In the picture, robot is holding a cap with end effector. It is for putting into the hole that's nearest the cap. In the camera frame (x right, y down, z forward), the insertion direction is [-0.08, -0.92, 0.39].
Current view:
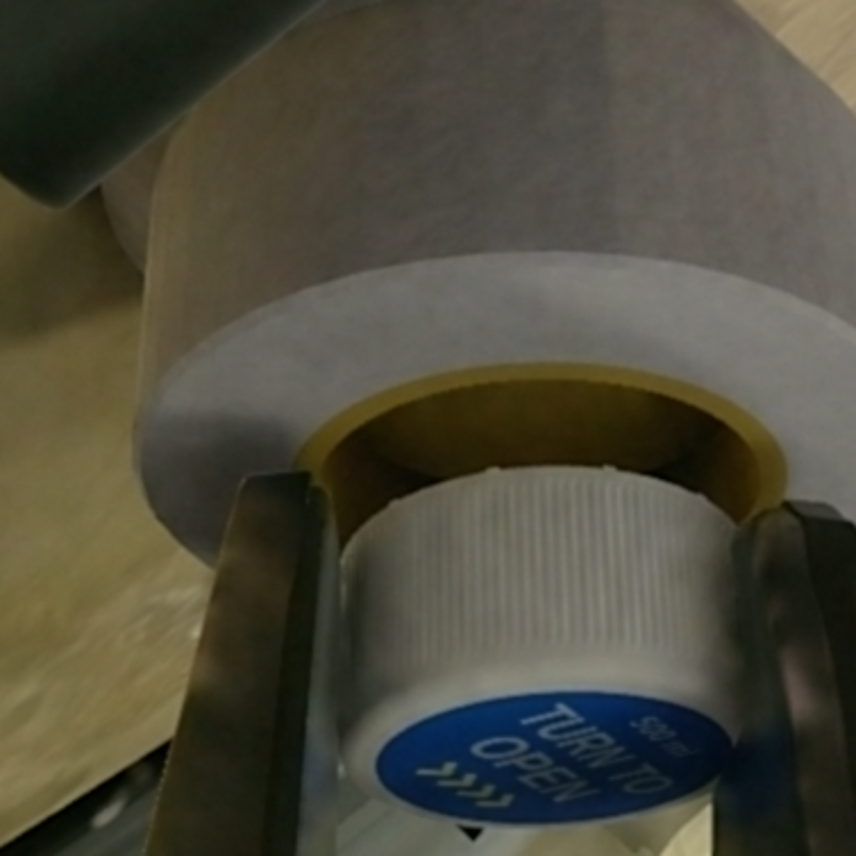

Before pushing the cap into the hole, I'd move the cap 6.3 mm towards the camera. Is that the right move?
Not yet. Tilt the cap's tail end 4° away from the camera, pivoting on its leading end. Then make that move, and guide it straight in.
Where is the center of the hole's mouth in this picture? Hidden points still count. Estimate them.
(543, 497)
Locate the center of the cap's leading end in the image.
(547, 573)
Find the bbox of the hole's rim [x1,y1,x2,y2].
[316, 379, 761, 588]
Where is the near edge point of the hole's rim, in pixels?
(538, 378)
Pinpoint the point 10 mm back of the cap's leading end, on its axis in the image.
(553, 695)
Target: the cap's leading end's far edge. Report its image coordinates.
(550, 660)
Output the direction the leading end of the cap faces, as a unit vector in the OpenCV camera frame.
[-0.09, -0.89, 0.45]
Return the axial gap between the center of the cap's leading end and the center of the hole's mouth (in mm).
3.0
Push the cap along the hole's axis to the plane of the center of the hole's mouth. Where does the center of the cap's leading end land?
(546, 537)
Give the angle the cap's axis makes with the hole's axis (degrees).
4
